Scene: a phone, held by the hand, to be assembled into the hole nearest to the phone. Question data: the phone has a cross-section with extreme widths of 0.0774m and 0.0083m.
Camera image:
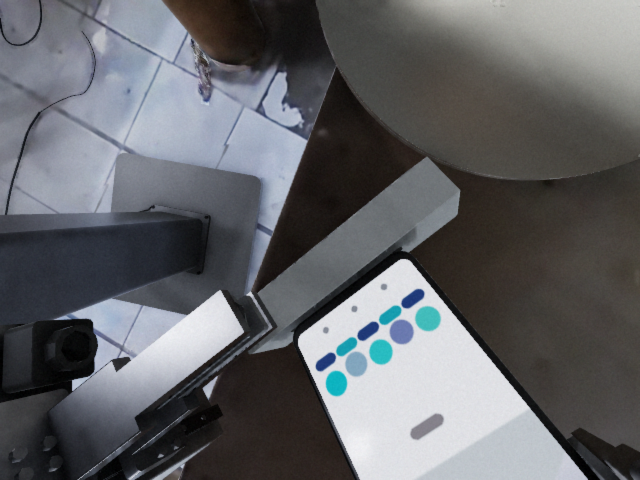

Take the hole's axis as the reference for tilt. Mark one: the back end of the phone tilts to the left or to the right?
left

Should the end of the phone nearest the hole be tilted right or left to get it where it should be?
left

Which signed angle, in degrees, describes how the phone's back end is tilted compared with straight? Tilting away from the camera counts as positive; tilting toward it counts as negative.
-13°

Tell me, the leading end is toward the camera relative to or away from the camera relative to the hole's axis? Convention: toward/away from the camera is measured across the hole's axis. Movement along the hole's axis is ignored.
toward
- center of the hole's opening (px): (345, 291)
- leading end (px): (346, 291)
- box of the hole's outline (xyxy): [290, 246, 402, 331]
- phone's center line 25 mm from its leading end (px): (371, 331)
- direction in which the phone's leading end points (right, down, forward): [-0.44, -0.69, 0.57]
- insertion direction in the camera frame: [-0.54, -0.76, 0.37]
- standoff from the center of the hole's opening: 2.4 mm
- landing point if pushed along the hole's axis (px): (343, 287)
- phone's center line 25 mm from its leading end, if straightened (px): (374, 331)
